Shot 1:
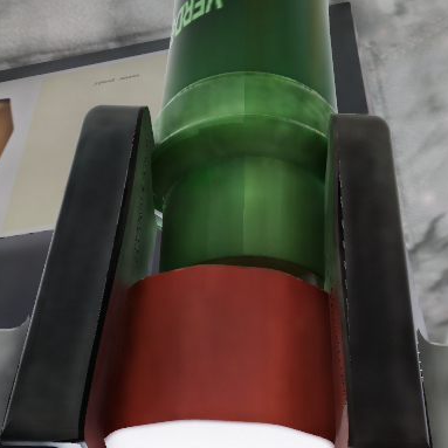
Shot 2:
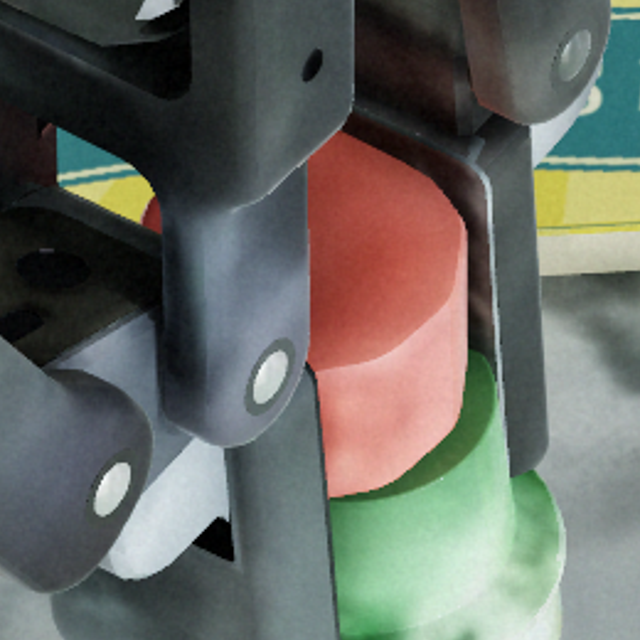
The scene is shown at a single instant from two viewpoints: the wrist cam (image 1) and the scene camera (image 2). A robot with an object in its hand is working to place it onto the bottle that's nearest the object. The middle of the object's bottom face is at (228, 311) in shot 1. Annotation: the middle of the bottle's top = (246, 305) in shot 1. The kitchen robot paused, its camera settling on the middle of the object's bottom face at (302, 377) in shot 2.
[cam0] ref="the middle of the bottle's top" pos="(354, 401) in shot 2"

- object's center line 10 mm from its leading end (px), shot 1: (223, 408)
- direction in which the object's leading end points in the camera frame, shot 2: [0.03, 0.62, 0.78]
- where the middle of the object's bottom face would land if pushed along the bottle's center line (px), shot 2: (304, 401)
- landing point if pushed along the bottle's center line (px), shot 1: (229, 291)
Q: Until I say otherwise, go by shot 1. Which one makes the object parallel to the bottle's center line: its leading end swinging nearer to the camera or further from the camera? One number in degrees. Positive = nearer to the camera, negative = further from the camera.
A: -6
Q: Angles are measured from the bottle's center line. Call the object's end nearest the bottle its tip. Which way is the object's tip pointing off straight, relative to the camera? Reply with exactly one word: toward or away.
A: toward
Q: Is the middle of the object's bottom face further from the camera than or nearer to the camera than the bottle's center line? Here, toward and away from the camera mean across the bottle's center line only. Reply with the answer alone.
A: nearer
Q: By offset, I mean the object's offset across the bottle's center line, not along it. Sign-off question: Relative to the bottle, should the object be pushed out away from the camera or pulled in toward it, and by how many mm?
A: Out away from the camera, 3.0 mm
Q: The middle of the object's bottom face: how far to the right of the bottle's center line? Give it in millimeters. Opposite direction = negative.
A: -2.0
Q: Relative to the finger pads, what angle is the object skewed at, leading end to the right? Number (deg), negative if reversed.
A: 0
